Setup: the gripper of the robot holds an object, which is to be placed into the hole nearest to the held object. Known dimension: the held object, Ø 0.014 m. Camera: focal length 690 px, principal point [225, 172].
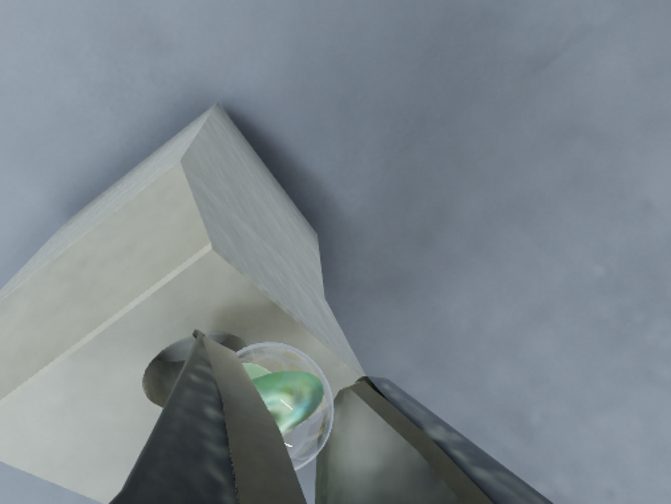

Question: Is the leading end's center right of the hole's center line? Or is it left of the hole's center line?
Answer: right
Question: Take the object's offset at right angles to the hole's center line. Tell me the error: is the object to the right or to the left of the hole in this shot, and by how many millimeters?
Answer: To the right, 6.8 millimeters
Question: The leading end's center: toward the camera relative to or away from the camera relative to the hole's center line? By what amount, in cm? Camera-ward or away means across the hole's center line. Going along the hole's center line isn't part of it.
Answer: toward, 0.58 cm
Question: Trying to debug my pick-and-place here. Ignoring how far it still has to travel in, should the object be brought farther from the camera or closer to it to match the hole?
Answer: Farther
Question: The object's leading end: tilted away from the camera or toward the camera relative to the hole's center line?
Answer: toward
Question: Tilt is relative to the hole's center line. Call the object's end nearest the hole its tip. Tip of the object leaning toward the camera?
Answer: Yes
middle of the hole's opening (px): [199, 373]
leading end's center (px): [252, 355]
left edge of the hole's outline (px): [144, 393]
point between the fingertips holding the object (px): [291, 350]
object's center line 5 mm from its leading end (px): [265, 391]
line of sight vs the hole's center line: 53.1°
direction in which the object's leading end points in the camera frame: [-0.26, -0.62, 0.74]
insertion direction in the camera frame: [-0.26, -0.57, 0.78]
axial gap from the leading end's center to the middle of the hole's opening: 0.46 cm
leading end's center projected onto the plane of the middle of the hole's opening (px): [241, 327]
